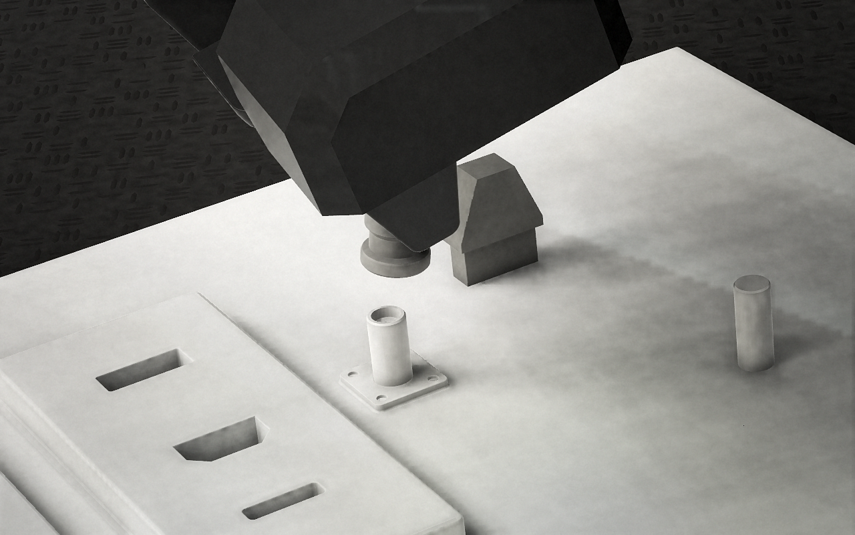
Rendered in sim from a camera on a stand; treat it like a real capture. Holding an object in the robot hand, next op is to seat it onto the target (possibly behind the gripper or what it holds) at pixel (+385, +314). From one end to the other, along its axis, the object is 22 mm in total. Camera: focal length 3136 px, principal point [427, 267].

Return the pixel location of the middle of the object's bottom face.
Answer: [395, 261]

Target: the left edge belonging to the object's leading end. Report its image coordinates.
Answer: [360, 261]

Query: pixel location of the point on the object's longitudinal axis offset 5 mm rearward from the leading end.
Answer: [396, 240]

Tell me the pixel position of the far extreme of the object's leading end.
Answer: [393, 245]

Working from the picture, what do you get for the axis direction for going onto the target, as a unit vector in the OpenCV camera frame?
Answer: [0.10, 0.88, 0.47]

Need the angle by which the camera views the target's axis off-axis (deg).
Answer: 61.2

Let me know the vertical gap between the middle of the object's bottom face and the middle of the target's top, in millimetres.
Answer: 11.4

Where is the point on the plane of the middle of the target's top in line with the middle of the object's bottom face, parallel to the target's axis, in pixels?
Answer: [400, 310]

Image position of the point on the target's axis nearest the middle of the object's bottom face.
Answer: [380, 266]

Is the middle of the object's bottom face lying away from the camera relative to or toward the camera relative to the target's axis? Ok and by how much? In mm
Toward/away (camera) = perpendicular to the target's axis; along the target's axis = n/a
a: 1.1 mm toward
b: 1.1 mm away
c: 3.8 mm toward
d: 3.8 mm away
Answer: b

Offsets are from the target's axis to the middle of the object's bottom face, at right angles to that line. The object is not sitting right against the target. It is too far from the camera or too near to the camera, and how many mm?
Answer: Too far from the camera, by 1.1 mm.

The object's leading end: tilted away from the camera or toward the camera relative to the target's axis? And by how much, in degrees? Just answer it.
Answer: 1.3 degrees away

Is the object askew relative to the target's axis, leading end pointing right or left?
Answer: Left

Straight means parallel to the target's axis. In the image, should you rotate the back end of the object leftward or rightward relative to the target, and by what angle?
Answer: Leftward, 7.9°
